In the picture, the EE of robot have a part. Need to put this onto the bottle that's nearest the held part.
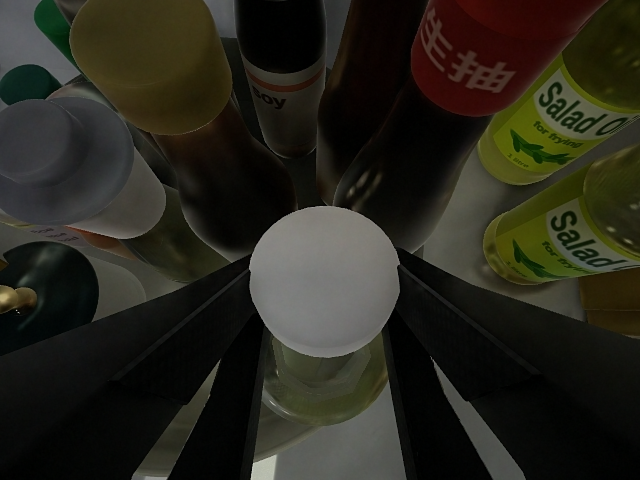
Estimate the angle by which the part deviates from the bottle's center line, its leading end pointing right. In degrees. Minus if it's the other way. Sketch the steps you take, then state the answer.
Leading end at (324,288)
10 mm back along its center line: (324,268)
If it were straight, that would be at (326,282)
The difference has a component of 1.7 px left
At about 4.92 px/mm, that's 1.7 / 4.92 = 0.3 mm
Its tail end leans asin(0.3 / 10) = 2° that way, so its leading end points right
Final answer: 2
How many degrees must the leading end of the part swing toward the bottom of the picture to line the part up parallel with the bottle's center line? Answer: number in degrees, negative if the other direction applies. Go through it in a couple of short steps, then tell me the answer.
Leading end at (324,288)
10 mm back along its center line: (324,268)
If it were straight, that would be at (326,282)
The difference has a component of 13.9 px toward the top of the picture
At about 4.9 px/mm, that's 13.9 / 4.9 = 2.8 mm
Its tail end leans asin(2.8 / 10) = 16° that way, so its leading end points toward the bottom of the picture
Final answer: -16
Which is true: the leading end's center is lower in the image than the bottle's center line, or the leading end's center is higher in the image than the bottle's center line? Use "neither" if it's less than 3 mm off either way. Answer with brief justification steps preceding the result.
Leading end at (324,288), bottle at (321,348)
Gap along the axis ≈ 13.0 mm
Pushed straight on, it lands at (323,293)
Its miss has a component of 55.5 px toward the top of the picture
Scale that way ≈ 3.88 px/mm
Offset = 55.5 / 3.88 = 14.3 mm
Final answer: Higher
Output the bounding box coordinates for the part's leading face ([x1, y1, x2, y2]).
[258, 231, 392, 358]
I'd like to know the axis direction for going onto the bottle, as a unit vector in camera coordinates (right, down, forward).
[-0.02, 0.26, 0.97]
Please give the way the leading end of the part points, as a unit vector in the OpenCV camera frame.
[0.02, 0.52, 0.85]
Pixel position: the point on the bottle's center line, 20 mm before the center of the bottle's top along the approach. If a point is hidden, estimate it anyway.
(323,356)
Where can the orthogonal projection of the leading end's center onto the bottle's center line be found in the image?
(322,353)
